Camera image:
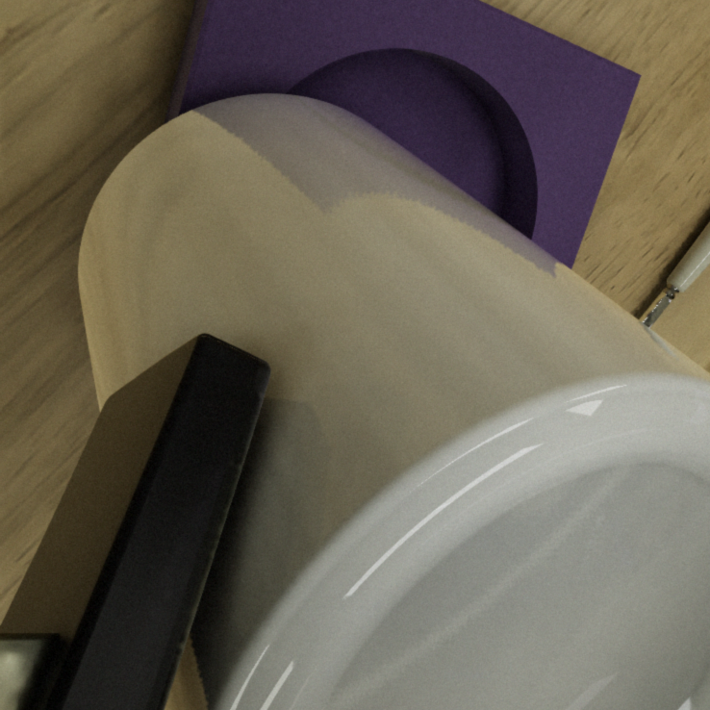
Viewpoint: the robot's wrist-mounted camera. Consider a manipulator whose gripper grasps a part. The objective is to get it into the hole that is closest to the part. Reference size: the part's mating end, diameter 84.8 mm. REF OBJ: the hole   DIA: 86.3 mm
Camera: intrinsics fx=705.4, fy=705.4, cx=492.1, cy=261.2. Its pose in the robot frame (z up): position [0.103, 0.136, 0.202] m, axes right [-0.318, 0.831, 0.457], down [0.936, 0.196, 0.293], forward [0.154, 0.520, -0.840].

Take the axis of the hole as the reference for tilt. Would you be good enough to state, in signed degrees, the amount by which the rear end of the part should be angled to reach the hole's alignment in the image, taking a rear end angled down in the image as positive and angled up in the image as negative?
-2.0°
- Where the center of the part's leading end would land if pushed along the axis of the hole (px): (273, 264)
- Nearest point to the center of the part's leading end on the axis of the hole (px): (402, 219)

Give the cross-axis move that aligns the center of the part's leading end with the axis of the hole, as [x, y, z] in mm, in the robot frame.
[-19.5, 28.4, 0.0]
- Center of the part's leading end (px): (275, 268)

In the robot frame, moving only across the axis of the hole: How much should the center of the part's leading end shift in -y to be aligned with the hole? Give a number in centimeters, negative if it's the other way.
-2.84
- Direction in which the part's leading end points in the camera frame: [-0.47, -0.32, 0.82]

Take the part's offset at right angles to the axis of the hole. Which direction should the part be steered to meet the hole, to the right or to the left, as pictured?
It should be steered to the right.

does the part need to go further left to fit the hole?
no
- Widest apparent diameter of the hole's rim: 326 px
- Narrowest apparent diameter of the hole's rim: 297 px
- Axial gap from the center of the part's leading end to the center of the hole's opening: 0.26 cm

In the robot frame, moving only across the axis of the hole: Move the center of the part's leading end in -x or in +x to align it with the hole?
-x
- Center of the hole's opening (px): (399, 217)

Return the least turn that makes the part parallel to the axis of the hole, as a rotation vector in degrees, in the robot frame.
[2, -1, 0]

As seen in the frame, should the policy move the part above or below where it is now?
Above

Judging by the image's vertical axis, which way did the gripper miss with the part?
Down
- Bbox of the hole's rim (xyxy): [229, 49, 536, 365]

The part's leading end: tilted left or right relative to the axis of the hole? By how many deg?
Left, 1.2°
